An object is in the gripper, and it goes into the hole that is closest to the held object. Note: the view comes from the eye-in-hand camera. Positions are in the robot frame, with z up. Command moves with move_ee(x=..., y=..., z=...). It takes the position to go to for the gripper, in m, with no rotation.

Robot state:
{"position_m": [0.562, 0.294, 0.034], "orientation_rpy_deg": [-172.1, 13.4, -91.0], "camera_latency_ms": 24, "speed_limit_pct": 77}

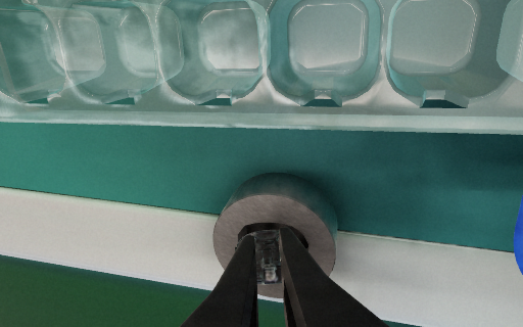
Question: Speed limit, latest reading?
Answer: 77%
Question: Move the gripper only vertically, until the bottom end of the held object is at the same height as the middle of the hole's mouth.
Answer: move_ee(x=0.562, y=0.294, z=0.030)
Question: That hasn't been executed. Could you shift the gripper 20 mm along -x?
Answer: move_ee(x=0.542, y=0.294, z=0.034)
